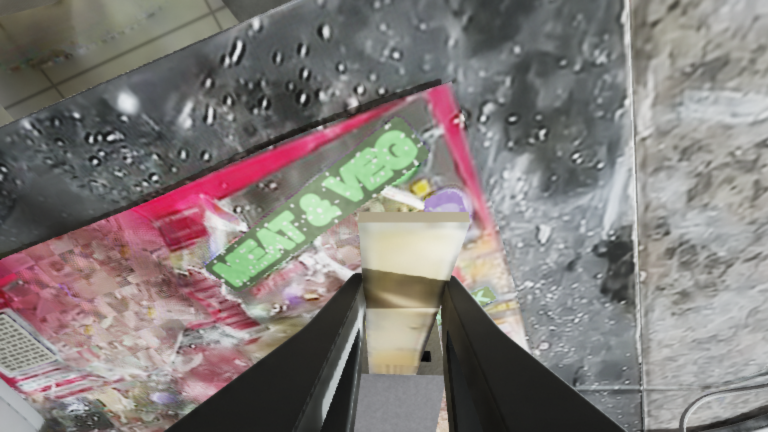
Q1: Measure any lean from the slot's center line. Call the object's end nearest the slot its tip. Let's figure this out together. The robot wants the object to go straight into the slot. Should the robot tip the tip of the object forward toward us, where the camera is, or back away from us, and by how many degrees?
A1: Forward toward us, 25 degrees.
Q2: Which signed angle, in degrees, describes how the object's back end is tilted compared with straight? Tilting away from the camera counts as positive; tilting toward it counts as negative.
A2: -25°
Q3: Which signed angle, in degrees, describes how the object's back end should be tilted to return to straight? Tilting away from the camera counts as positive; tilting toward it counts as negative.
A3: +25°
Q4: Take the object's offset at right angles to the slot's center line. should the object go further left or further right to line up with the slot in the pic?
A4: further right
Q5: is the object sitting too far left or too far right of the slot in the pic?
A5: too far left
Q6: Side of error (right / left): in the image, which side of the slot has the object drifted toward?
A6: Left
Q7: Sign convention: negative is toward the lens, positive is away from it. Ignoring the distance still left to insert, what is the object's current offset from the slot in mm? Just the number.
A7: -11.1
